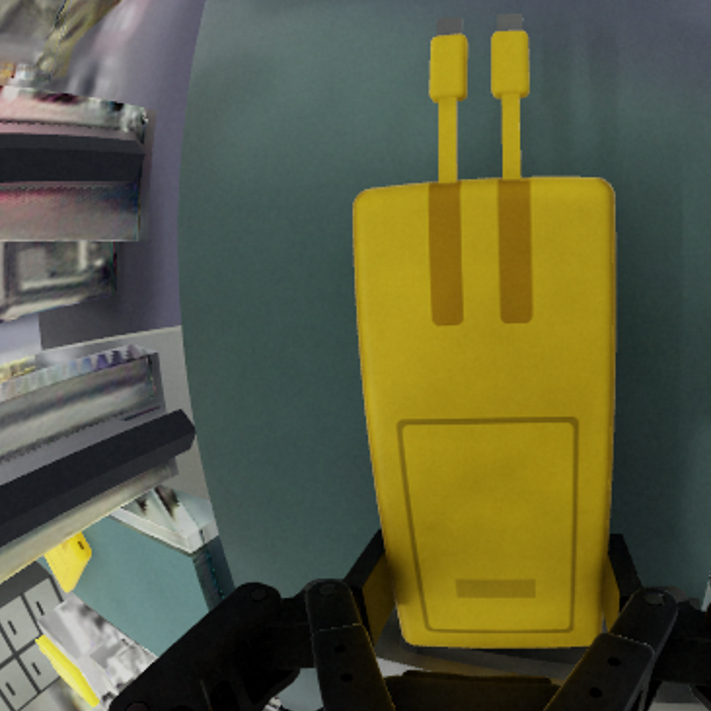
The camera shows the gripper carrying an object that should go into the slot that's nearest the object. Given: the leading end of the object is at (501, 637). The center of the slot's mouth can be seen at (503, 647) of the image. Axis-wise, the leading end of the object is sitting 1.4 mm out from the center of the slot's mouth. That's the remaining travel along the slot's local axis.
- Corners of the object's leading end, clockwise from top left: (414, 622), (593, 622), (598, 648), (406, 647)
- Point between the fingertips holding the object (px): (500, 550)
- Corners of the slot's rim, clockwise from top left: (418, 611), (612, 639), (607, 684), (393, 648)
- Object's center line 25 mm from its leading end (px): (497, 580)
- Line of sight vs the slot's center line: 46°
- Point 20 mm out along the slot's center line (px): (500, 603)
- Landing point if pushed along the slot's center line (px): (502, 640)
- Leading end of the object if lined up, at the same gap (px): (502, 644)

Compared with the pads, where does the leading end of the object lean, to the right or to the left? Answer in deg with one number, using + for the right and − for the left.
1

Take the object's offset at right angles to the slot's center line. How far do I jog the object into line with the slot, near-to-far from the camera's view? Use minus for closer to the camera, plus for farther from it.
-3.7 mm

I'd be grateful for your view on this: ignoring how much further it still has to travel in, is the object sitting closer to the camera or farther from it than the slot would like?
farther

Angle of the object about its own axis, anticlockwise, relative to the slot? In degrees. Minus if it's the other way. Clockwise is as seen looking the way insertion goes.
12

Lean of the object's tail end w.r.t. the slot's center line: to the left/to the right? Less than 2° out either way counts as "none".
none
